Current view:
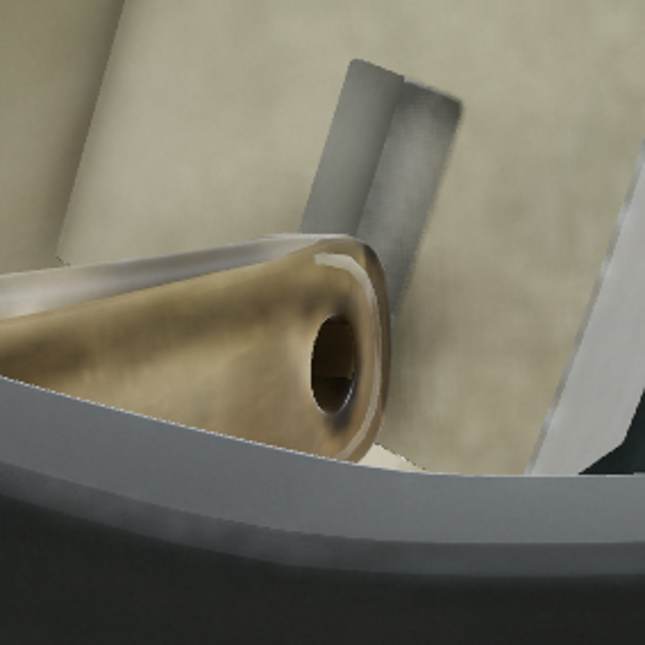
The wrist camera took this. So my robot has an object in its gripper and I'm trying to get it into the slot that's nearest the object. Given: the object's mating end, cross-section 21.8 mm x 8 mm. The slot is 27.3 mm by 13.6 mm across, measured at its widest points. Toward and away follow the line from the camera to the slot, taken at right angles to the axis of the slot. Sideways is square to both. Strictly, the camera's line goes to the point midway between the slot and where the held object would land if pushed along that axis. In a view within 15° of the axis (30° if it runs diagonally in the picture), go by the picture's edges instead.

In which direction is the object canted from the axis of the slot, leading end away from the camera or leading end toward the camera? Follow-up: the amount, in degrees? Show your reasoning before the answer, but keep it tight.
If it were straight, the object would be seen about 33° from end-on
It's seen about 27° from end-on
Its rear end leans 33 - 27 = 6° toward the camera, so its leading end points away from the camera
So: Away, 6 degrees
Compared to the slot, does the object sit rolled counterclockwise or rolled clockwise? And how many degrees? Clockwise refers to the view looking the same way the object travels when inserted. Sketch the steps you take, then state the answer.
Across its leading end, its midline runs from [356, 406] to [357, 272]
Matched to the slot, that would run from [334, 400] to [379, 278]
So it's rolled about 21° counterclockwise
So: Counterclockwise, 21 degrees
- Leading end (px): [356, 340]
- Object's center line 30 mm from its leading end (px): [183, 388]
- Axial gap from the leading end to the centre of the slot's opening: 5.8 mm
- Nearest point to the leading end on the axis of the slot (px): [335, 211]
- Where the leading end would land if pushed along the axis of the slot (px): [387, 330]
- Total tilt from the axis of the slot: 6 degrees
